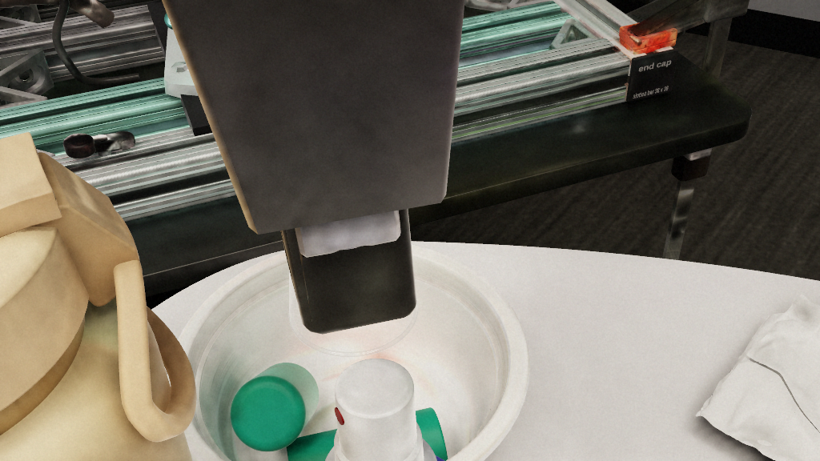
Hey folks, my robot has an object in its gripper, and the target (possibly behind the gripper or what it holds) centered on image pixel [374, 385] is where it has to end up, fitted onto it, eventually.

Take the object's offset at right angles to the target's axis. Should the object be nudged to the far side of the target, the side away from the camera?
No
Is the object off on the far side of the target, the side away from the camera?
Yes
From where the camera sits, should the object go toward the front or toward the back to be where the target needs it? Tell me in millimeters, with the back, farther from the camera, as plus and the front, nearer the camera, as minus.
-6.0 mm
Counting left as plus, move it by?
-2.9 mm
